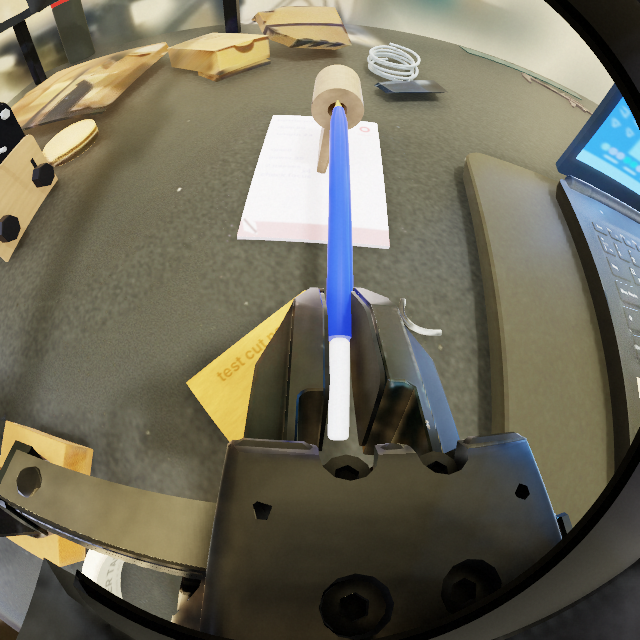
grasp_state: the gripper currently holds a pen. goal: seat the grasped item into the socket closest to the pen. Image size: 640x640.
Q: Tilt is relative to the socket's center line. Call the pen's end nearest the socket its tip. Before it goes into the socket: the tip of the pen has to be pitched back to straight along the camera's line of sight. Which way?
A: Away from the lens

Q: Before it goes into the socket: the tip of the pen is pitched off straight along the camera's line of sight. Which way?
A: Toward the lens

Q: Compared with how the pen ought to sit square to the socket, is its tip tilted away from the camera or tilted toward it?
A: Toward it

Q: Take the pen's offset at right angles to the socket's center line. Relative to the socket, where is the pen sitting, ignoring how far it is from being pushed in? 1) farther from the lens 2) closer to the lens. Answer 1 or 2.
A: 2
